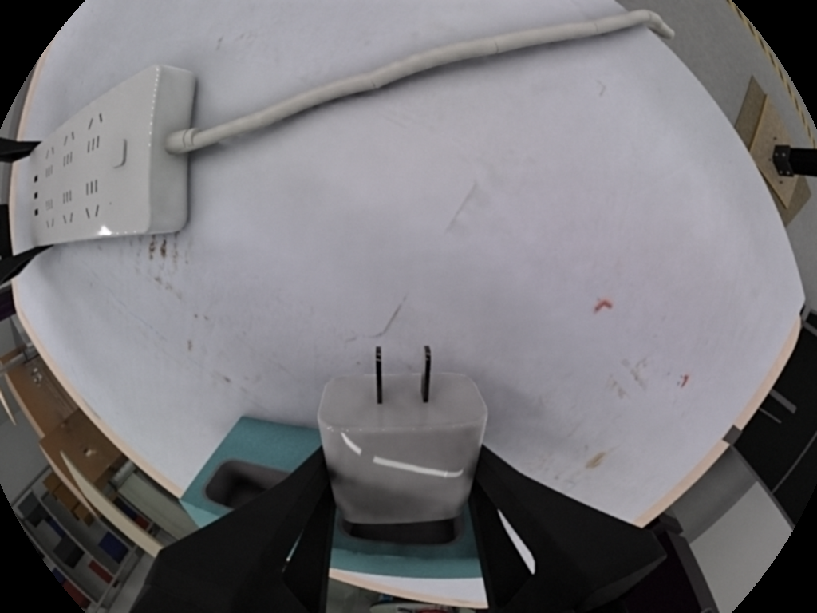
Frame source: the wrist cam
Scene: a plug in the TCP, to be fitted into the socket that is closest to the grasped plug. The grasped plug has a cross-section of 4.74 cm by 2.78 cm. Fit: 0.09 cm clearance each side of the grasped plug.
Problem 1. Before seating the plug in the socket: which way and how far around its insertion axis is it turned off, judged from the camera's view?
counterclockwise 9°

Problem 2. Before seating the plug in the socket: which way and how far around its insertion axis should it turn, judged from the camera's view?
clockwise 9°

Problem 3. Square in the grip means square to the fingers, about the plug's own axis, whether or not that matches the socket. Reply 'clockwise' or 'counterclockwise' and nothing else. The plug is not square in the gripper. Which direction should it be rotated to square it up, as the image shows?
clockwise

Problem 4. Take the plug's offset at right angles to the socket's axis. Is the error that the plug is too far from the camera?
No

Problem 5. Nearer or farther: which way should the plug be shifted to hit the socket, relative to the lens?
Farther
